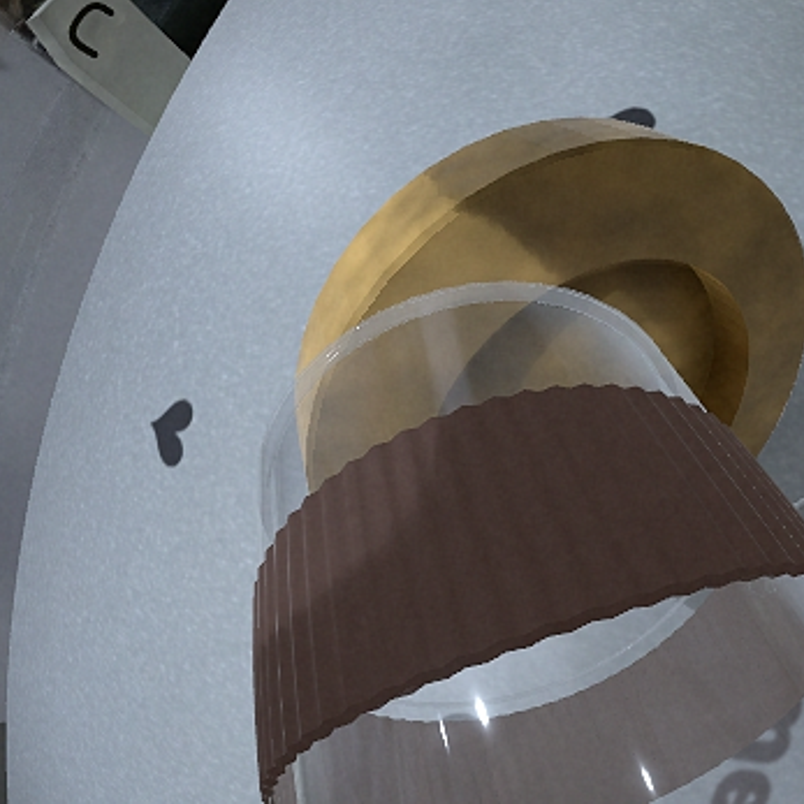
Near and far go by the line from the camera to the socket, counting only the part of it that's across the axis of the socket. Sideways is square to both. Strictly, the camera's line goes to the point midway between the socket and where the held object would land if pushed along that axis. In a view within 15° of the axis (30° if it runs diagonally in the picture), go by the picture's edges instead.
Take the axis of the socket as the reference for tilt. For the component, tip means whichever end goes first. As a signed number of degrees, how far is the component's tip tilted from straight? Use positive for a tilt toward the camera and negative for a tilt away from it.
-5°
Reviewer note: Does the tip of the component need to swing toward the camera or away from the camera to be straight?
The tip needs to swing 5° toward the camera.
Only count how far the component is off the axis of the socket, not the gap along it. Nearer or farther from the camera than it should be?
nearer
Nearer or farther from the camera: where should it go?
farther
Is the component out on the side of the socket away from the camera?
No
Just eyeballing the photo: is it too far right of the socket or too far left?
It's too far left.
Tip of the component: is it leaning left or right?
Right.
